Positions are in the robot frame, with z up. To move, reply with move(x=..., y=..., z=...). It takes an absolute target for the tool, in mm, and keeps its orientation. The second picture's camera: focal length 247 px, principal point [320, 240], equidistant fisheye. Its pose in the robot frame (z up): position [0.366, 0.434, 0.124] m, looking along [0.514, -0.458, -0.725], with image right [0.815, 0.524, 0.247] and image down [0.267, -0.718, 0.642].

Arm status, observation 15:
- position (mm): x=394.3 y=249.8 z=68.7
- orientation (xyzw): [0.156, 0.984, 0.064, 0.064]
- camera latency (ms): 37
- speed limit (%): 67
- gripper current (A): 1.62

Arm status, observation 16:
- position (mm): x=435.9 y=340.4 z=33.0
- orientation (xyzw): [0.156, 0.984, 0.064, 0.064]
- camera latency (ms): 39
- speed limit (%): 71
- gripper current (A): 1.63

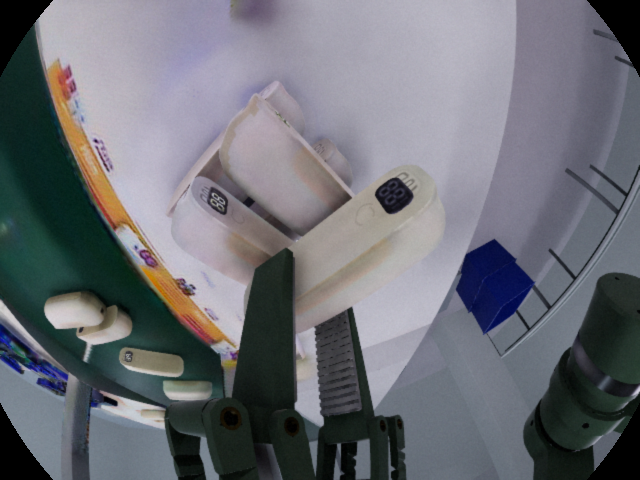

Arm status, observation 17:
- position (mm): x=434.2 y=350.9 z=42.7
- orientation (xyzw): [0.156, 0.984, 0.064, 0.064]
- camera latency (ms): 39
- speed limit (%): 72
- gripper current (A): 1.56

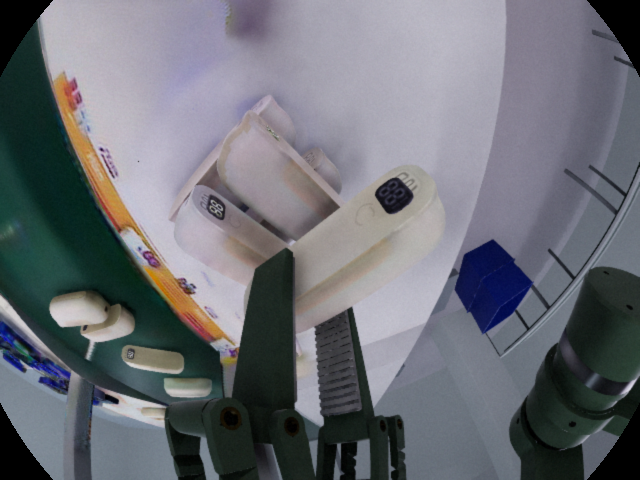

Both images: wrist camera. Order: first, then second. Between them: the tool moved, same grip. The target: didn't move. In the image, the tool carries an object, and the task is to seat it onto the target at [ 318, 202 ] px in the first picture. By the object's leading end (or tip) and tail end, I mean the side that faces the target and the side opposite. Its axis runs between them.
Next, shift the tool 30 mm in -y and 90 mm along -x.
move(x=344.2, y=320.9, z=42.7)

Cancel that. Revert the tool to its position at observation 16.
move(x=435.9, y=340.4, z=33.0)
